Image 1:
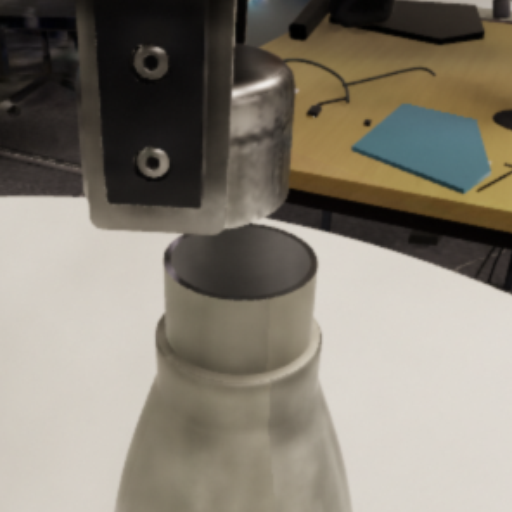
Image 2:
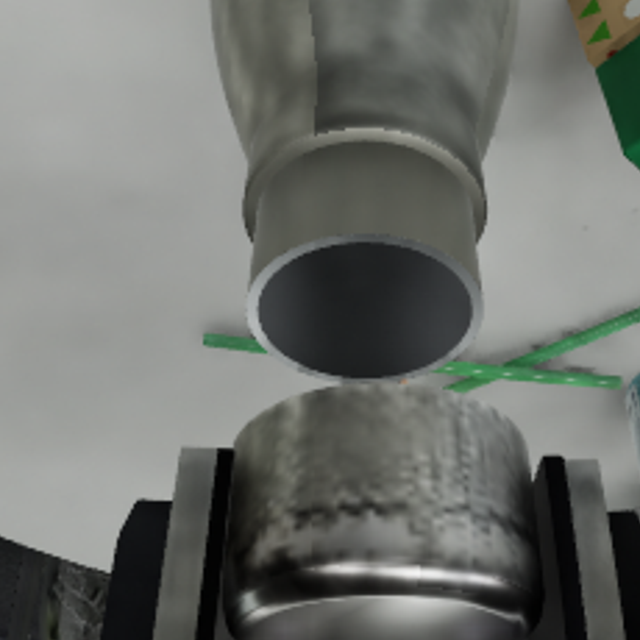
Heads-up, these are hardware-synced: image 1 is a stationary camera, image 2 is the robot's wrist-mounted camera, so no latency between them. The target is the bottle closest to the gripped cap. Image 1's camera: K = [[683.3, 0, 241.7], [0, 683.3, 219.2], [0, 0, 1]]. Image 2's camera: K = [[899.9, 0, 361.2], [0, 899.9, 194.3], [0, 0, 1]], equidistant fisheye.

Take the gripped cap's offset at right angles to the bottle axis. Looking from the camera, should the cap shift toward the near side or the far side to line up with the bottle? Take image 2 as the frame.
Near side

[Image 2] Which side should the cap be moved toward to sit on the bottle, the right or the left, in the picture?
left

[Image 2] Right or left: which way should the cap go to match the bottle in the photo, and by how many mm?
Left, 1.8 mm
